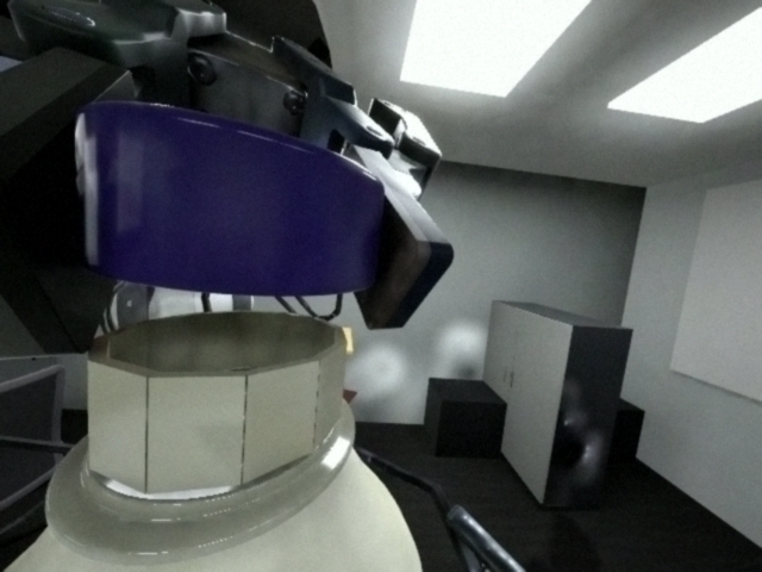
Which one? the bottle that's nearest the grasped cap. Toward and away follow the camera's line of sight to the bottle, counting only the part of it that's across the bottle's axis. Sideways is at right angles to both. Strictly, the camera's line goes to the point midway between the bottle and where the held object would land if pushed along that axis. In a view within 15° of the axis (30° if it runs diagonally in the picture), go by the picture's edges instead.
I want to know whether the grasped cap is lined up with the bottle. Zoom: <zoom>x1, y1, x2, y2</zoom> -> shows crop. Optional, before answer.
<zoom>0, 110, 450, 560</zoom>
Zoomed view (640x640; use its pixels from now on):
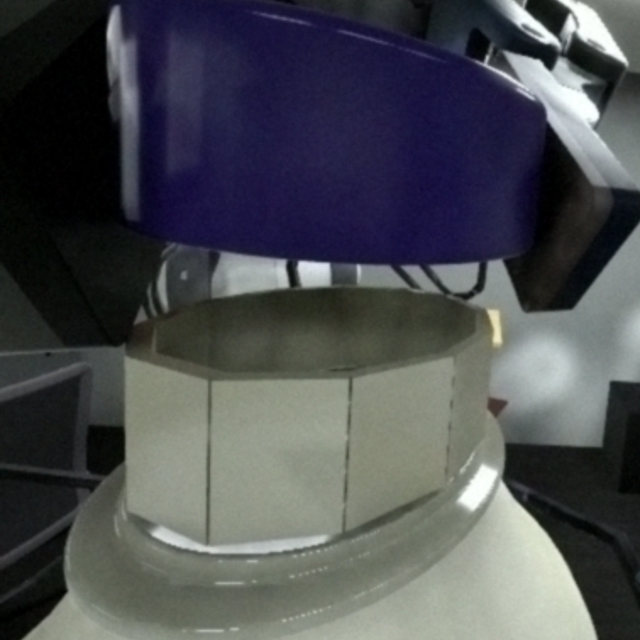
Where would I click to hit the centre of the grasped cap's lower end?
(368, 224)
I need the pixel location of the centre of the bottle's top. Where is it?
(346, 314)
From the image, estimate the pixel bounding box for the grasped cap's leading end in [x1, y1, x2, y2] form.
[111, 199, 532, 272]
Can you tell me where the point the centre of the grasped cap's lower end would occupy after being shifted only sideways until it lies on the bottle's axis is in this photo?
(350, 224)
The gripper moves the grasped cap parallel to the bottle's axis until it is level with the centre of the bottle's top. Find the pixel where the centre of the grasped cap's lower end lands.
(363, 311)
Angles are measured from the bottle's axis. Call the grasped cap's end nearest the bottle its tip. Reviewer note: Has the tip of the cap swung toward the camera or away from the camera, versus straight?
The tip has swung 6° away from the camera.
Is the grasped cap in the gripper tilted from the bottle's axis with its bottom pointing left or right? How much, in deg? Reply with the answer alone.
0 degrees
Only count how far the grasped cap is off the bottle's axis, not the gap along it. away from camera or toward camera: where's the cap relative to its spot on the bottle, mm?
away from camera, 1.3 mm
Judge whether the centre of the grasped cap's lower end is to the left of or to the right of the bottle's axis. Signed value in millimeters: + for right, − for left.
1.9
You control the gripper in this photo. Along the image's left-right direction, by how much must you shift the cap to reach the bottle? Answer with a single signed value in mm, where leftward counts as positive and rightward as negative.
+1.9 mm
